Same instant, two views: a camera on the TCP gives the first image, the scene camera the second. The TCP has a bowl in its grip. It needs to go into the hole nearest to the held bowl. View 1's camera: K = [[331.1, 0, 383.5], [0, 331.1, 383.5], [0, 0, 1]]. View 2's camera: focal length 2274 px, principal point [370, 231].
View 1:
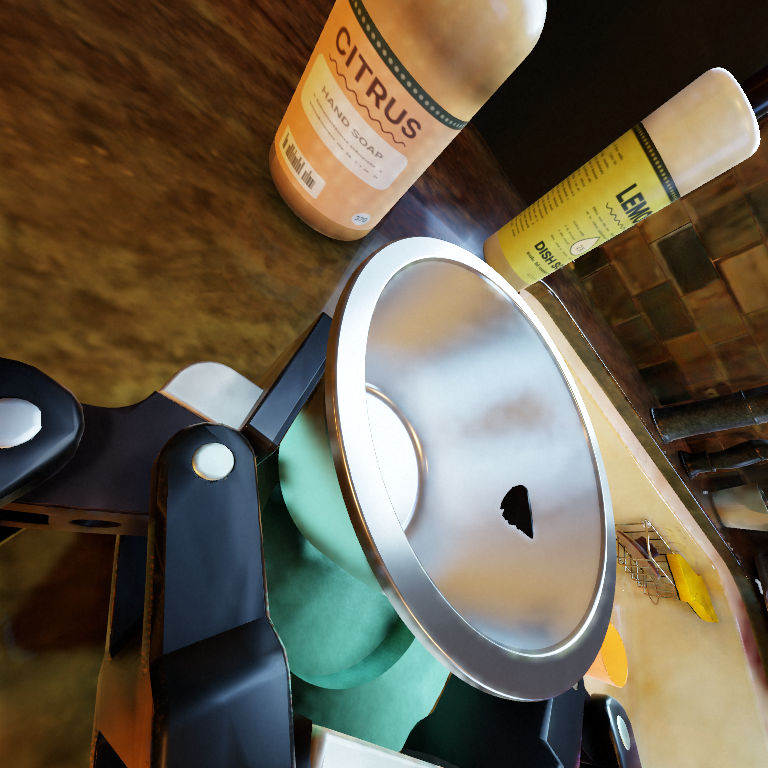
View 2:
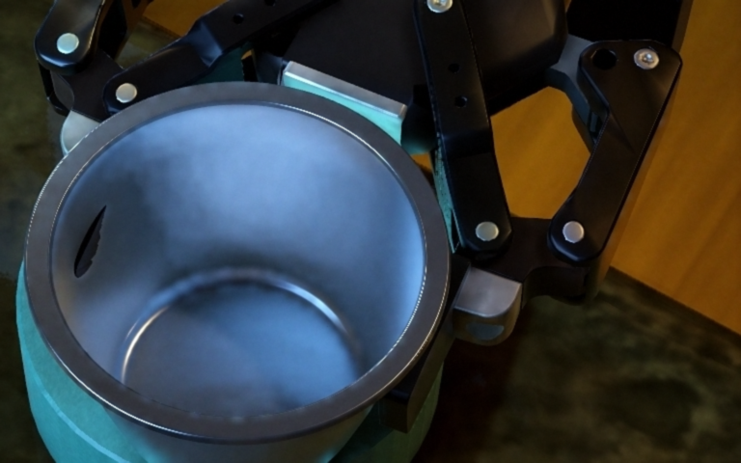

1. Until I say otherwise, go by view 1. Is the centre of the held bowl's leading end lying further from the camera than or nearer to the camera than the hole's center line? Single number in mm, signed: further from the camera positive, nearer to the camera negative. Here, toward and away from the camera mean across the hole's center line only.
2.7
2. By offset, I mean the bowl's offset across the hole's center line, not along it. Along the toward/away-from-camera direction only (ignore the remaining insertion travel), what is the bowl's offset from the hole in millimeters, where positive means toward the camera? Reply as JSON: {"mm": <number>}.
{"mm": -2.7}
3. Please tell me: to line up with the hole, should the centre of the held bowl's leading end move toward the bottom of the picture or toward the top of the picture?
Down
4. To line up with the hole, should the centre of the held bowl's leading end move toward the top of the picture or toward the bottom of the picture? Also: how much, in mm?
24.9 mm down
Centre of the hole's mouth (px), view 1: [361, 546]
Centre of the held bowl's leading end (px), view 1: [361, 463]
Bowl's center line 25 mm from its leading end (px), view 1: [411, 449]
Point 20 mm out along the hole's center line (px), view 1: [404, 546]
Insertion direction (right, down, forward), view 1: [-0.62, 0.33, 0.71]
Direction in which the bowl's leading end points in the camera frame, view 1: [-0.63, 0.33, 0.70]
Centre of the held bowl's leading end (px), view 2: [238, 383]
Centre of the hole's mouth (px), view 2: [234, 293]
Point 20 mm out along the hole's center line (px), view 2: [234, 249]
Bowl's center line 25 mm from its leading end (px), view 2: [238, 329]
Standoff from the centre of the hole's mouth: 0.4 mm
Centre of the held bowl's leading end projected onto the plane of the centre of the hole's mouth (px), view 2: [238, 384]
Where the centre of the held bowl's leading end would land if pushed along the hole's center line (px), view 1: [360, 464]
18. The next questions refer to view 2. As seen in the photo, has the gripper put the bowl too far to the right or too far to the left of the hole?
It has put it too far to the right.
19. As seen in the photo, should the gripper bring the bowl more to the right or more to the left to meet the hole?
It should bring it more to the left.
